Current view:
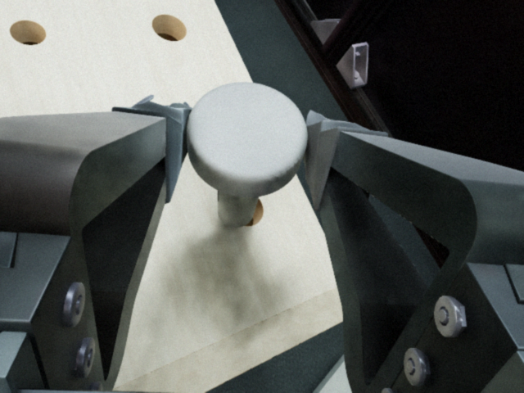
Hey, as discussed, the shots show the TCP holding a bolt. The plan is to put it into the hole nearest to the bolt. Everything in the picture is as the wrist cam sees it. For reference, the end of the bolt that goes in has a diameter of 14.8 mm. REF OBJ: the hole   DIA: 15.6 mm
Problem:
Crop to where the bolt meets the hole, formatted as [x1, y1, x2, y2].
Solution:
[160, 120, 340, 300]
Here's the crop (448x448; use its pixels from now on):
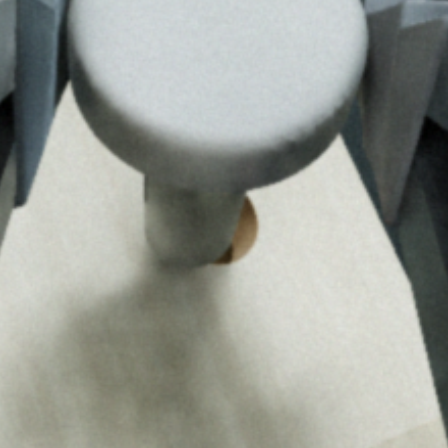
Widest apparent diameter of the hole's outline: 95 px
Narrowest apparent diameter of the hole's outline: 82 px
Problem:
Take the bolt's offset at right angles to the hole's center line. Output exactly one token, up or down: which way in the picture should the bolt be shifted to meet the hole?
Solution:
up
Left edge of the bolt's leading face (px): [143, 224]
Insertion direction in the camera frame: [-0.37, 0.40, 0.84]
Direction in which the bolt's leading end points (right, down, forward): [-0.12, 0.46, 0.88]
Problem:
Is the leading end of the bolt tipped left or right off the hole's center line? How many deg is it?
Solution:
14° right
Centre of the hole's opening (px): [213, 219]
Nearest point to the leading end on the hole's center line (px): [218, 214]
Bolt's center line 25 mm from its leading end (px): [201, 149]
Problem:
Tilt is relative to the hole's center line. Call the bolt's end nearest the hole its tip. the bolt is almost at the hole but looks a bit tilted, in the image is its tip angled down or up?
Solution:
its tip is angled down.
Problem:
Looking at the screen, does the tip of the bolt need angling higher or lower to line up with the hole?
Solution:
Higher
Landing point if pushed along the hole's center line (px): [184, 231]
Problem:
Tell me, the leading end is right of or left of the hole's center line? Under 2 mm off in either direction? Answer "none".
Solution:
Left
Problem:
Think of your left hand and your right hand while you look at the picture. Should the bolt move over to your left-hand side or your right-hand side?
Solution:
It should move over to the right-hand side.
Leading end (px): [189, 226]
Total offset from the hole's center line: 6 mm
